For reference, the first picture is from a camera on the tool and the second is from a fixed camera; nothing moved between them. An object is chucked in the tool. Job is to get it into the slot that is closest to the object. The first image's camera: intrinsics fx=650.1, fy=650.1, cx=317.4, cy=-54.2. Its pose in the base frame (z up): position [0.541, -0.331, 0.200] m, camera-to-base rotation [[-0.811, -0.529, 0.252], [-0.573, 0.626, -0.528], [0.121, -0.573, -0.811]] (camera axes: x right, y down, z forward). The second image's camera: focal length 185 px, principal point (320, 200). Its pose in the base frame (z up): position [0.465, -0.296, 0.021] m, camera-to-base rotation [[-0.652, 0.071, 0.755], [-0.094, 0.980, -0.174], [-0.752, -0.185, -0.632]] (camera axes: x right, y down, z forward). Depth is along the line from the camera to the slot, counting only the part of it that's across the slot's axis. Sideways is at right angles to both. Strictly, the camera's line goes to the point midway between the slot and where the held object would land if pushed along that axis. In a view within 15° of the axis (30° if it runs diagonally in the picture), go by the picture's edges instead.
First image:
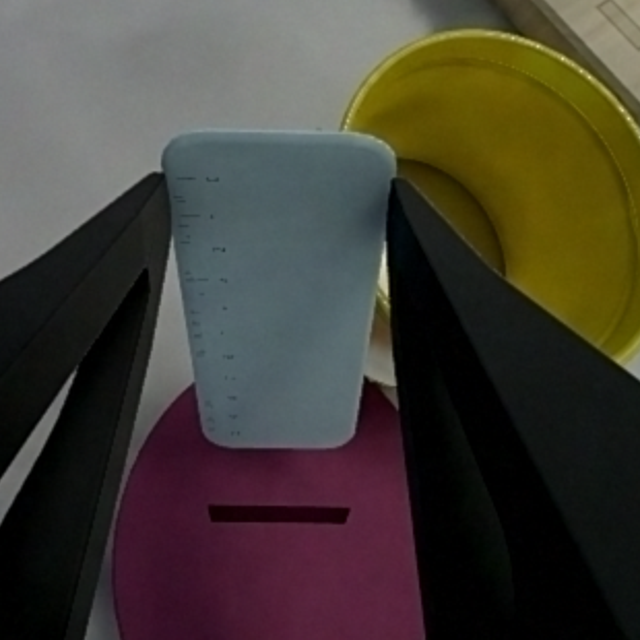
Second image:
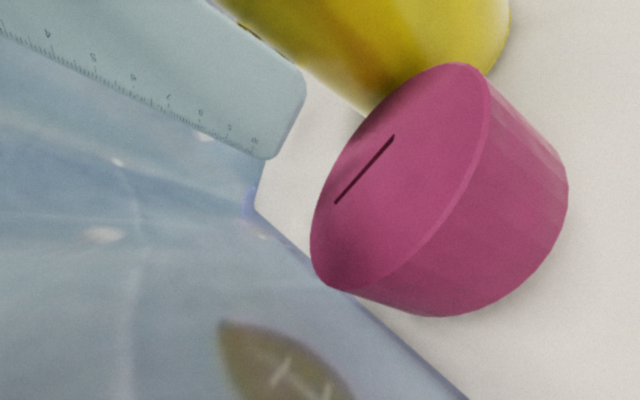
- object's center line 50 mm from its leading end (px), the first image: (278, 353)
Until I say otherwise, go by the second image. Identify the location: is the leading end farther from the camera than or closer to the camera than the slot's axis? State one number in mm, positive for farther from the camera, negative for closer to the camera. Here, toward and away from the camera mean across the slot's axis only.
+2.6
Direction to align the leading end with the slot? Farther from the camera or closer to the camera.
closer
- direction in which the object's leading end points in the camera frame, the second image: [0.85, 0.39, 0.34]
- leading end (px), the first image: (278, 446)
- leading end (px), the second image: (290, 130)
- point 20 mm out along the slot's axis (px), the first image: (277, 482)
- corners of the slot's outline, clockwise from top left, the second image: (393, 133), (396, 138), (333, 207), (333, 201)
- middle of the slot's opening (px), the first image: (278, 514)
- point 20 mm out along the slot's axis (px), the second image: (319, 151)
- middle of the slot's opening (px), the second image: (359, 175)
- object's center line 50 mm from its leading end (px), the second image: (133, 40)
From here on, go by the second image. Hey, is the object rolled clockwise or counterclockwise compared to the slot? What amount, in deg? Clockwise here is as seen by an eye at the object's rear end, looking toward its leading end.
counterclockwise, 1°
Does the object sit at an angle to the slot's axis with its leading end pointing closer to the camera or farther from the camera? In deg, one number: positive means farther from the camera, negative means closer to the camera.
+3
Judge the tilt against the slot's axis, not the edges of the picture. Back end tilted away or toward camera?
toward
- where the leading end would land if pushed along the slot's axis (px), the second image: (359, 170)
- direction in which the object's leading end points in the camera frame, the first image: [-0.03, 0.83, 0.56]
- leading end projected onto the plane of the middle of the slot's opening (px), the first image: (280, 500)
